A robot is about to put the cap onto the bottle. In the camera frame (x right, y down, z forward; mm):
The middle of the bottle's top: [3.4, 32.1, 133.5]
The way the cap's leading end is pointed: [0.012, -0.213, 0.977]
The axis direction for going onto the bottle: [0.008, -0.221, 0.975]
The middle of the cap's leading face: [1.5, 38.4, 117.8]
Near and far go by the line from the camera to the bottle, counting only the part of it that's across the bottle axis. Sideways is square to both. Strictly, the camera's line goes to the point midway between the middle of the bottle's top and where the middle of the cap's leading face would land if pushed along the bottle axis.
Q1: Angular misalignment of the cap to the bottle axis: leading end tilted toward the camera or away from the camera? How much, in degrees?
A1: 1 deg away
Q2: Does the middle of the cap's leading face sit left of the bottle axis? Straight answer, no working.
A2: yes
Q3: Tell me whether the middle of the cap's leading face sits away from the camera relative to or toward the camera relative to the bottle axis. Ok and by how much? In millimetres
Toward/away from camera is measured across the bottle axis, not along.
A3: 3 mm away
